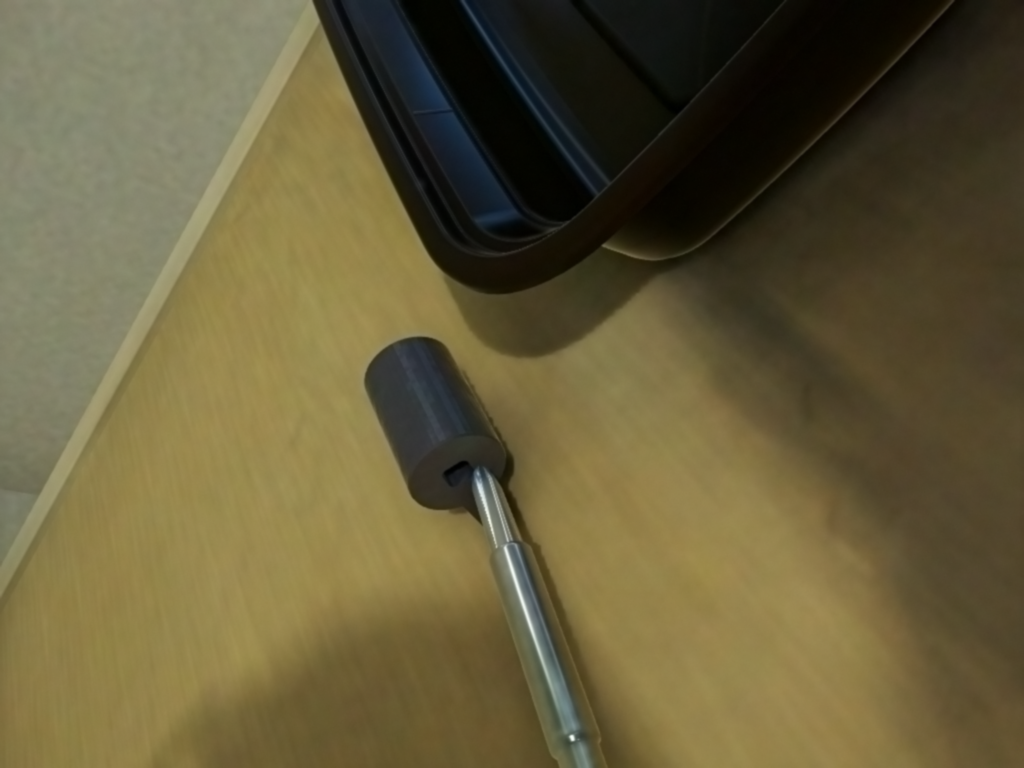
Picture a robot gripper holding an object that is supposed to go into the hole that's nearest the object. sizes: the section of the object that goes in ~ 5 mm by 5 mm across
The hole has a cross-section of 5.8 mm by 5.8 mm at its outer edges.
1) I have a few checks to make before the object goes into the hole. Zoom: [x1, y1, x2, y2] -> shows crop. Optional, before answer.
[350, 390, 590, 630]
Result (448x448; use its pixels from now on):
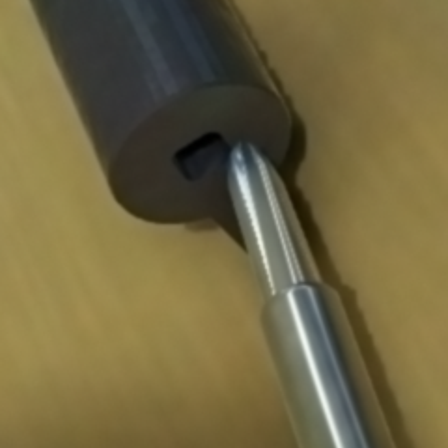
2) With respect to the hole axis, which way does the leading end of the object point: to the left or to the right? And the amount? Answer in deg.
6.3° right
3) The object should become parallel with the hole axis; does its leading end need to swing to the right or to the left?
Left
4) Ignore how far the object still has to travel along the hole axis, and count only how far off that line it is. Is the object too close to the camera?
Yes.
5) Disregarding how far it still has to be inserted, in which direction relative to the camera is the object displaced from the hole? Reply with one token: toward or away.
toward
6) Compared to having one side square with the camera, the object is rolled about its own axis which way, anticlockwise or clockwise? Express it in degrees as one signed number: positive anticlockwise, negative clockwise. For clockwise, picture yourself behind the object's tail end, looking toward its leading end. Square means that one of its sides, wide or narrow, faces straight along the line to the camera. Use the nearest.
14.2
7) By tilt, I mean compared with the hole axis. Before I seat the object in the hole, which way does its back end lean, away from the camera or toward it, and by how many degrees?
Toward the camera, by 2.1 degrees.
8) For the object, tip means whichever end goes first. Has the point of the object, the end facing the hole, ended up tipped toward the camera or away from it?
Away from it
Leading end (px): (241, 142)
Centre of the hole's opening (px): (202, 156)
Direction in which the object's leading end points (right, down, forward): [-0.27, -0.65, 0.71]
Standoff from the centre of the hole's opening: 0.003 m
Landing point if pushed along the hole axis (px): (232, 125)
